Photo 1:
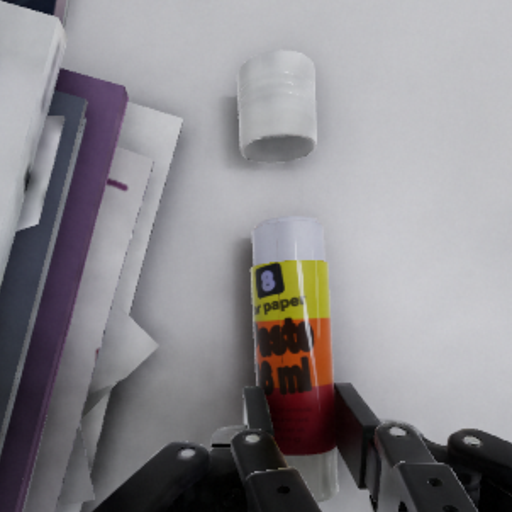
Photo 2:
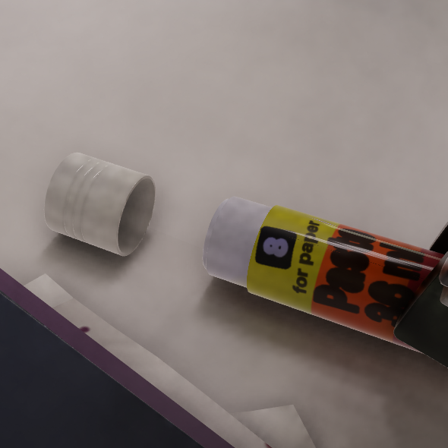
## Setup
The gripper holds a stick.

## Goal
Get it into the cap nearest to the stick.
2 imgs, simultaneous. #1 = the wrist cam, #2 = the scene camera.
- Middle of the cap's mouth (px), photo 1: [278, 149]
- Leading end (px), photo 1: [286, 223]
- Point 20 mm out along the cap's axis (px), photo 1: [280, 203]
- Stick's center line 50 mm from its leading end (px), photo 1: [293, 355]
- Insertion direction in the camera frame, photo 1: [-0.04, -1.00, -0.03]
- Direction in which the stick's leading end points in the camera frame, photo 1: [-0.05, -1.00, -0.02]
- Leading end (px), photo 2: [216, 233]
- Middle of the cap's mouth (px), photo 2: [136, 216]
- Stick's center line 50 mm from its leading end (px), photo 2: [372, 284]
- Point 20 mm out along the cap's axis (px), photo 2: [190, 234]
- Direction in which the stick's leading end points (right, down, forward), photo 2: [-0.85, -0.26, 0.45]
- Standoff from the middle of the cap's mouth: 28.3 mm
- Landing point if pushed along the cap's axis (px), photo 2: [139, 207]
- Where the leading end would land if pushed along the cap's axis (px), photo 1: [284, 147]

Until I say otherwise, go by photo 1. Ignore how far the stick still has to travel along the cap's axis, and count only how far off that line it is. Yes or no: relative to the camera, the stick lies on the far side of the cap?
No

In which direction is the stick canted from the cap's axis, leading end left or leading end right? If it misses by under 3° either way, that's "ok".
ok

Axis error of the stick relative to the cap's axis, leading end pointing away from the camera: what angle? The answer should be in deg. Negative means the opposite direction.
0.5

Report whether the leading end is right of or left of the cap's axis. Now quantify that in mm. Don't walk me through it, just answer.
Right, 2.2 mm

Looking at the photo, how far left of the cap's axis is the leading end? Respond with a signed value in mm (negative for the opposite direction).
-2.2

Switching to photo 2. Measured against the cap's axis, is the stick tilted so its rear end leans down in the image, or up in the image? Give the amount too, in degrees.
Up, 0.8°
